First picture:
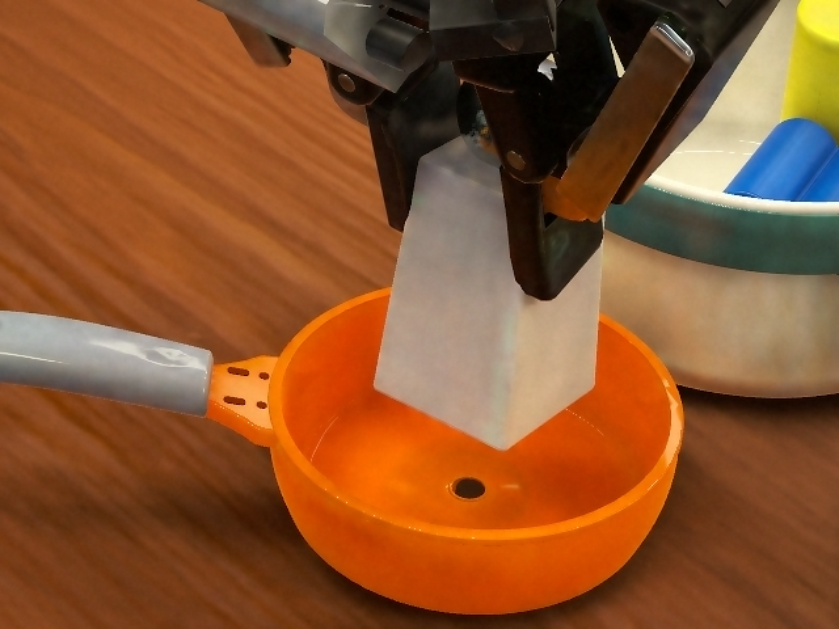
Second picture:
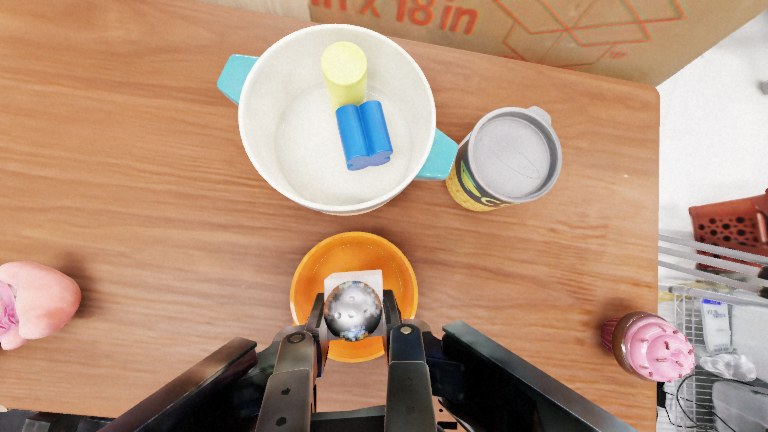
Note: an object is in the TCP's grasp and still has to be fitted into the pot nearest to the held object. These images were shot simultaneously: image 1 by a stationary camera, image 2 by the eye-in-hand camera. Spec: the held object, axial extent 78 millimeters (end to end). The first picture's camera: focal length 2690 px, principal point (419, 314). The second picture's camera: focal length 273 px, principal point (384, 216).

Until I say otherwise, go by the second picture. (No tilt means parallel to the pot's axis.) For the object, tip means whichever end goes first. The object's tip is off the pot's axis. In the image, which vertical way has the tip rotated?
Down
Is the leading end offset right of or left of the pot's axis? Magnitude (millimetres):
2.2 mm right
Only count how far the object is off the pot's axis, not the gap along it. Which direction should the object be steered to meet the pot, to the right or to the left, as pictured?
It should be steered to the left.
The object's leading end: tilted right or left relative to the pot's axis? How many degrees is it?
1 degree right
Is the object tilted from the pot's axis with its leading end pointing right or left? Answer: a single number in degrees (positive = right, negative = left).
1
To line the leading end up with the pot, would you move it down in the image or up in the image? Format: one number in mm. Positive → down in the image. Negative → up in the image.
-0.3
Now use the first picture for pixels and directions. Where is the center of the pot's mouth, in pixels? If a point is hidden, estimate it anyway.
(476, 402)
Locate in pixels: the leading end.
(484, 390)
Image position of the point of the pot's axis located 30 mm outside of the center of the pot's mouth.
(485, 289)
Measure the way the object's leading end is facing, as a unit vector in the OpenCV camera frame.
[-0.10, 0.85, 0.52]
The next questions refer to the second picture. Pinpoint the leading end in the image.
(358, 297)
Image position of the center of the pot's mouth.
(355, 295)
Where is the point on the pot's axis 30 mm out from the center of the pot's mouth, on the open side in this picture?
(354, 304)
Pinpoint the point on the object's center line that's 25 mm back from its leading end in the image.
(356, 300)
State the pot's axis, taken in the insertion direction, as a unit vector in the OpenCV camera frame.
[-0.08, 0.11, 0.99]
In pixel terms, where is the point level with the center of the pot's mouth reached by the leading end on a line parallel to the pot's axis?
(358, 295)
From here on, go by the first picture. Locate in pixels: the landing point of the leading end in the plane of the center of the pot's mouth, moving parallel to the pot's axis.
(482, 407)
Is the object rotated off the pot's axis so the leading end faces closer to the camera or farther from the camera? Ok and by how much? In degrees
5 degrees closer
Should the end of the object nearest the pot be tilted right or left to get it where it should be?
right
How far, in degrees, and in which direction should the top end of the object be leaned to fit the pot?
2° to the left
